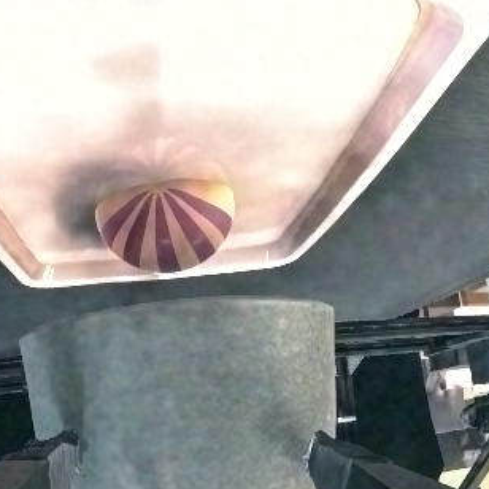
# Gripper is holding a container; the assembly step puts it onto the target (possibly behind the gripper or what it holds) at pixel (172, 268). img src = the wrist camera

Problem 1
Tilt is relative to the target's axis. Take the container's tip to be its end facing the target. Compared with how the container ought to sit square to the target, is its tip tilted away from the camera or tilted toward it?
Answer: Toward it
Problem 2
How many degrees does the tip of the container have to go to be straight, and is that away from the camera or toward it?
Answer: 5°, away from the camera
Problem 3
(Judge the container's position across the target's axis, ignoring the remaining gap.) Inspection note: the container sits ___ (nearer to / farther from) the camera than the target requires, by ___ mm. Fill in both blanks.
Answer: Farther from, 5.8 mm
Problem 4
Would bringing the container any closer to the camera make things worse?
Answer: No
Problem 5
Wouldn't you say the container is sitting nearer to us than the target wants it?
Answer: No
